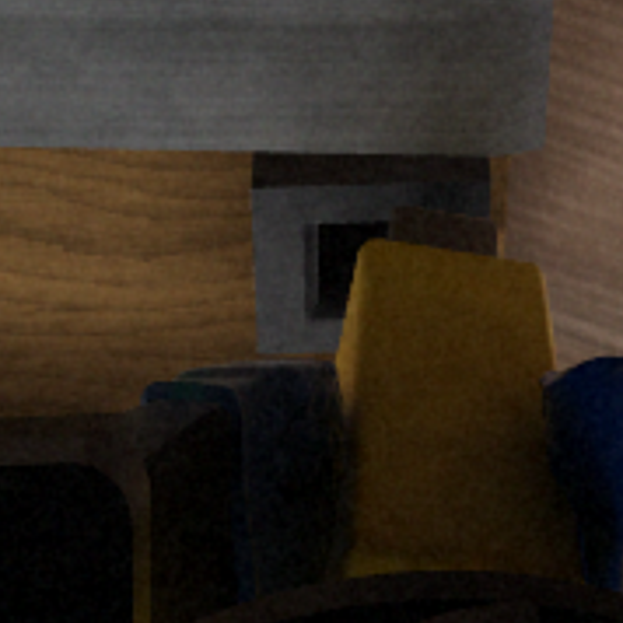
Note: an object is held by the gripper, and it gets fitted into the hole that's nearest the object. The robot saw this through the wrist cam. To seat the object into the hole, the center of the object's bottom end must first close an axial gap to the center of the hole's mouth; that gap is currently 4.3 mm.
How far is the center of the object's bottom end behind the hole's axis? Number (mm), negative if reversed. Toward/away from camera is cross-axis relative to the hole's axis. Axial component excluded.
-7
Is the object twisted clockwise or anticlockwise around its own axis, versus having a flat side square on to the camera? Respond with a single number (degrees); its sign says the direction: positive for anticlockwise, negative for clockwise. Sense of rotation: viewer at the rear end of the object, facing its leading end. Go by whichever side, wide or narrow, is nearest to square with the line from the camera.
-13
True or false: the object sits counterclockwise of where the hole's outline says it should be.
False.
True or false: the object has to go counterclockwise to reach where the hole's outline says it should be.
True.
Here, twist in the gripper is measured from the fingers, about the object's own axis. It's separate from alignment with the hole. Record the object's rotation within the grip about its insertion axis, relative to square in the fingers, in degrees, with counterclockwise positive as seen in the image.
-12°
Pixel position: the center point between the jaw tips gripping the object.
x=444, y=459
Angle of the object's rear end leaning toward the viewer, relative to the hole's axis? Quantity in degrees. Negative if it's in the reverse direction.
18
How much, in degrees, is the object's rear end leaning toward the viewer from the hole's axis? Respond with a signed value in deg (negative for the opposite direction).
18
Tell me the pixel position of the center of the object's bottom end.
x=434, y=248
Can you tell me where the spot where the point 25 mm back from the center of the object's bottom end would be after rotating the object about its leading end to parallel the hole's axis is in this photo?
x=444, y=421
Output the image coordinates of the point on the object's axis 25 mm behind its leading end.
x=437, y=360
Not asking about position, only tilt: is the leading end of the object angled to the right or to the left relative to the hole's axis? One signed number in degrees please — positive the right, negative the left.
1
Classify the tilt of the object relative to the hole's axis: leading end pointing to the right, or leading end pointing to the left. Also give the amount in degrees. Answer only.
1° right
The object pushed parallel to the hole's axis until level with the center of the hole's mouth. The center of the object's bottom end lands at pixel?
x=433, y=222
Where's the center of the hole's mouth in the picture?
x=371, y=270
